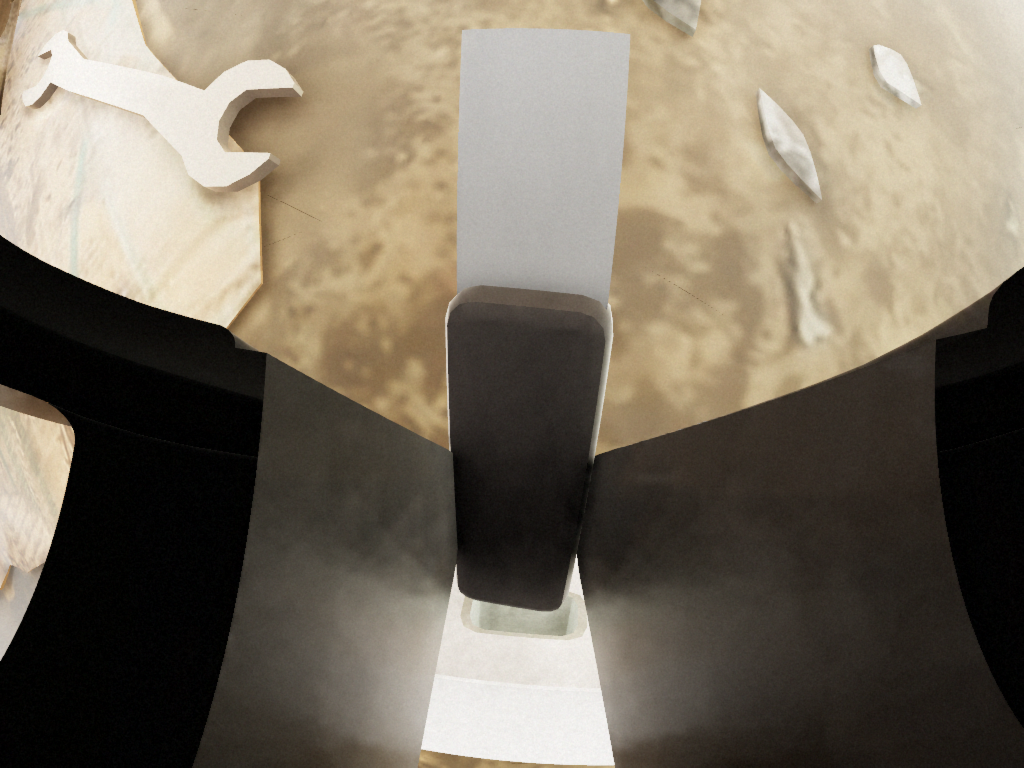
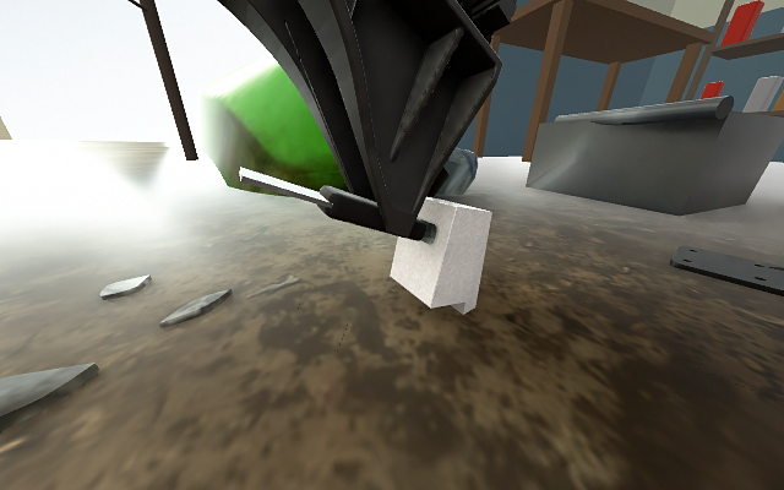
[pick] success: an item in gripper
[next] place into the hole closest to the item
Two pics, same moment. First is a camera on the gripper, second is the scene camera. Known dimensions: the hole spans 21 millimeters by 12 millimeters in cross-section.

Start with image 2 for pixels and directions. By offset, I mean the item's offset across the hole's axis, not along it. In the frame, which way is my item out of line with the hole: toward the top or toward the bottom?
top

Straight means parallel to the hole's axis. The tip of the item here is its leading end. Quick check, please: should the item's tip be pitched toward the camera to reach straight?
Yes

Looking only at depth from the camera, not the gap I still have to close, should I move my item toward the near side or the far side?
Toward the far side.

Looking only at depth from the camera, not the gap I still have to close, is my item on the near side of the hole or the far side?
It's on the near side.

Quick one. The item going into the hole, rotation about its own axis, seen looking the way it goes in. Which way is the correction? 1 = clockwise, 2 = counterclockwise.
2

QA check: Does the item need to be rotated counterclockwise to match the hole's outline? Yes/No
Yes

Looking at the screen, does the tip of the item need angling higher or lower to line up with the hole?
Higher

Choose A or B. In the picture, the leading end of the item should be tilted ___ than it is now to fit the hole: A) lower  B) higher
B

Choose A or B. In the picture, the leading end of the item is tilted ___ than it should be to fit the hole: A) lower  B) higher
A

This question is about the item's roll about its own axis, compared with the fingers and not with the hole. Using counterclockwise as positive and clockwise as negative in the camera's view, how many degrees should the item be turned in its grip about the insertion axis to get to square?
+10°

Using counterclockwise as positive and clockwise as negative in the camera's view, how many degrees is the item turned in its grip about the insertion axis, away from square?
-10°
